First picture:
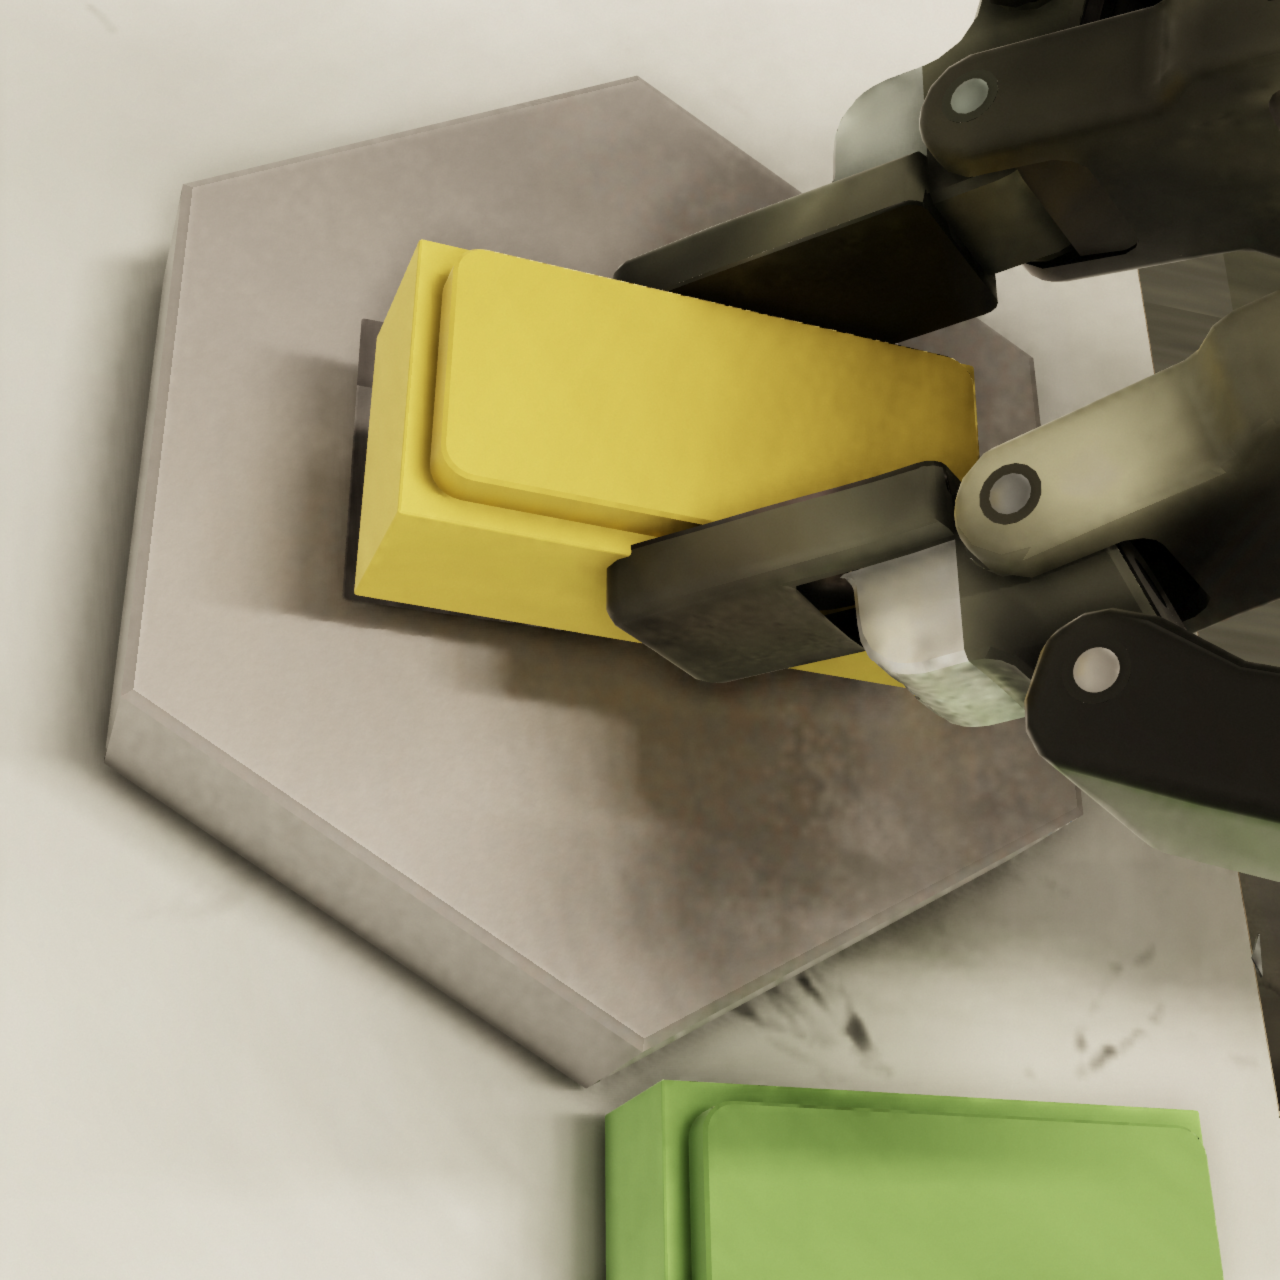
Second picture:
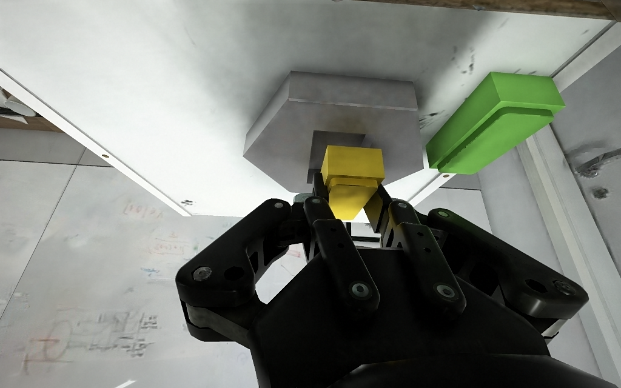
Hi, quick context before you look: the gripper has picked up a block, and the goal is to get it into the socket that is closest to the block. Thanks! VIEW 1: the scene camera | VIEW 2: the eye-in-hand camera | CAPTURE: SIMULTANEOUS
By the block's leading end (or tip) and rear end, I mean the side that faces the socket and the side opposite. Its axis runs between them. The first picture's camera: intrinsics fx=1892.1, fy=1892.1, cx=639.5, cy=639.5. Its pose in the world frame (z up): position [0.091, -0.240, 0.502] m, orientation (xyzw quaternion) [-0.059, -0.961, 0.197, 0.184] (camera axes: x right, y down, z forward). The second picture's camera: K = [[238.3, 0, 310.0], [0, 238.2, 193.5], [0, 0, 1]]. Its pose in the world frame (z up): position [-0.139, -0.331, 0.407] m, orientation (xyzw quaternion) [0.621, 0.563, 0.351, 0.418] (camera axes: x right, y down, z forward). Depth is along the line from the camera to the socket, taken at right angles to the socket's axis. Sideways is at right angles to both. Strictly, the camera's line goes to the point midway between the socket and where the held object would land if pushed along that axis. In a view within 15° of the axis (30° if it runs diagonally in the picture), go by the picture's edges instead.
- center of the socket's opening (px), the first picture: x=641, y=501
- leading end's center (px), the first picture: x=645, y=515
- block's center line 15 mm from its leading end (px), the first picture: x=695, y=452
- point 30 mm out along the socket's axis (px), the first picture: x=736, y=367
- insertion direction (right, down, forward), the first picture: [-0.33, 0.40, 0.85]
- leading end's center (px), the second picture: x=342, y=174
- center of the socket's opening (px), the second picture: x=335, y=163
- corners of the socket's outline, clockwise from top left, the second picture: x=313, y=130, x=376, y=134, x=349, y=186, x=306, y=183
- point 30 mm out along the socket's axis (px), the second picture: x=335, y=203
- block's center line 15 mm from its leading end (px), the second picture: x=343, y=193
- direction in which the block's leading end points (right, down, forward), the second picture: [0.02, -0.91, 0.42]
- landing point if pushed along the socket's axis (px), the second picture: x=342, y=165
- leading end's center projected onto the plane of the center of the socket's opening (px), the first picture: x=625, y=542

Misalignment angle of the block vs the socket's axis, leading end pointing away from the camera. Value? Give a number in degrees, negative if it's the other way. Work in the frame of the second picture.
1

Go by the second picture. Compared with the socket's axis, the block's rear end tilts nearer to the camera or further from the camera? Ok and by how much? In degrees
1° nearer

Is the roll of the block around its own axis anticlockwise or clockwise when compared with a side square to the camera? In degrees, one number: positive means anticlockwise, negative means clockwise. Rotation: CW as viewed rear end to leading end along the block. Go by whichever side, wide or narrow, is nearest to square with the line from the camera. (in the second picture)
-13

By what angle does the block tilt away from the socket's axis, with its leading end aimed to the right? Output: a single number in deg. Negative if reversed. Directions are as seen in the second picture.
-1

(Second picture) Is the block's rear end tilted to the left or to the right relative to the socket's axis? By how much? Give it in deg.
1° right

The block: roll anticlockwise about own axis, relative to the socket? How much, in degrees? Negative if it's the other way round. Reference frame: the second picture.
-1

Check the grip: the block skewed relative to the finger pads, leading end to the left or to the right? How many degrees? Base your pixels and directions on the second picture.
0°

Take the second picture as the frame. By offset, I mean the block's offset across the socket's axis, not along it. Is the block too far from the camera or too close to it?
Too far from the camera, by 3.0 mm.

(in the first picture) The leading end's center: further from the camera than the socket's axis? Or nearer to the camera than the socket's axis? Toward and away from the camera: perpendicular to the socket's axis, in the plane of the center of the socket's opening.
nearer

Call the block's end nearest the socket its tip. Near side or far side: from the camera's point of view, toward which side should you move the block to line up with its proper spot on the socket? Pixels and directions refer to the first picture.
Far side
